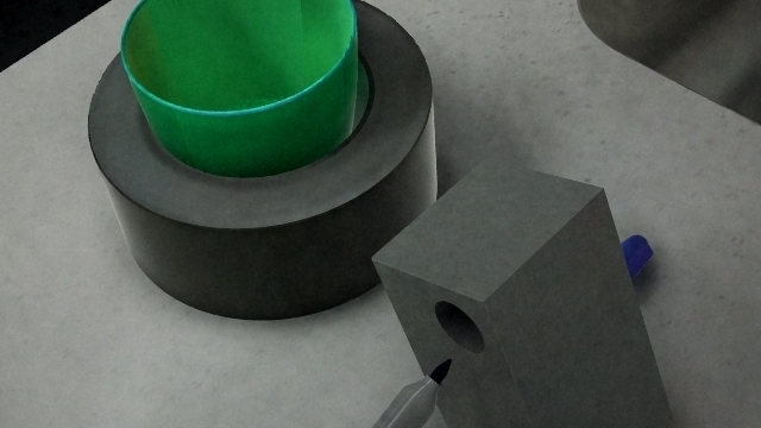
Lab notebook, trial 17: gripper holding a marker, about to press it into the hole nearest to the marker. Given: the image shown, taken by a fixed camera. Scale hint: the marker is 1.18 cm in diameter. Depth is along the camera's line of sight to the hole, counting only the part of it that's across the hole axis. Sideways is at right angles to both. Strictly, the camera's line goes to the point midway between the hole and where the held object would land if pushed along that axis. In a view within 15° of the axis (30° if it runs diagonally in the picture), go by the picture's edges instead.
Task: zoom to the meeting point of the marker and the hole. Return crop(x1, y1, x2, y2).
crop(350, 238, 540, 428)
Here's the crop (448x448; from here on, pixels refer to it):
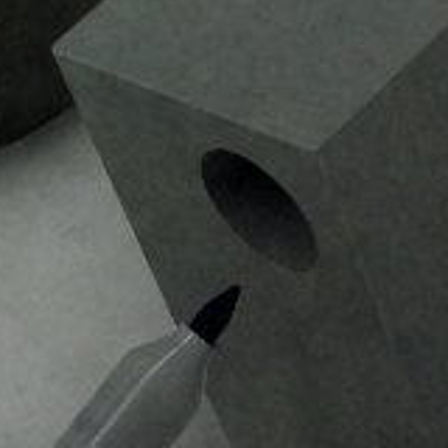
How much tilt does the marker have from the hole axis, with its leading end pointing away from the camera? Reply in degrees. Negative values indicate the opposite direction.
-32
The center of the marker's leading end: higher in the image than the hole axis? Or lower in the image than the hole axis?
Lower
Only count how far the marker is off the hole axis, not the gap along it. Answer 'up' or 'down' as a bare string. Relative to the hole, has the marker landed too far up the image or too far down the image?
down
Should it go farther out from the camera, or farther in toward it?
Farther in toward the camera, 7.9 mm.
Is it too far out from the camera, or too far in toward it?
Too far out from the camera, 7.9 mm.
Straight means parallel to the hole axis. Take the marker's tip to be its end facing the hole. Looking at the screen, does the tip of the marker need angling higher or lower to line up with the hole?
Lower
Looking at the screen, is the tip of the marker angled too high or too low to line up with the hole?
Too high
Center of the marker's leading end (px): [239, 285]
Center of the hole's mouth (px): [258, 210]
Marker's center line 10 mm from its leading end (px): [184, 355]
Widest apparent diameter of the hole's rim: 158 px
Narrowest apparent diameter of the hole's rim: 65 px
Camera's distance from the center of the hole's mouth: 30.2 cm
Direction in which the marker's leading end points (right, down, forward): [0.61, -0.79, -0.09]
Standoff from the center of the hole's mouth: 4.4 mm
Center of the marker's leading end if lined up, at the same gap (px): [231, 236]
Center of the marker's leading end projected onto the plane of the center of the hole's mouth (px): [265, 260]
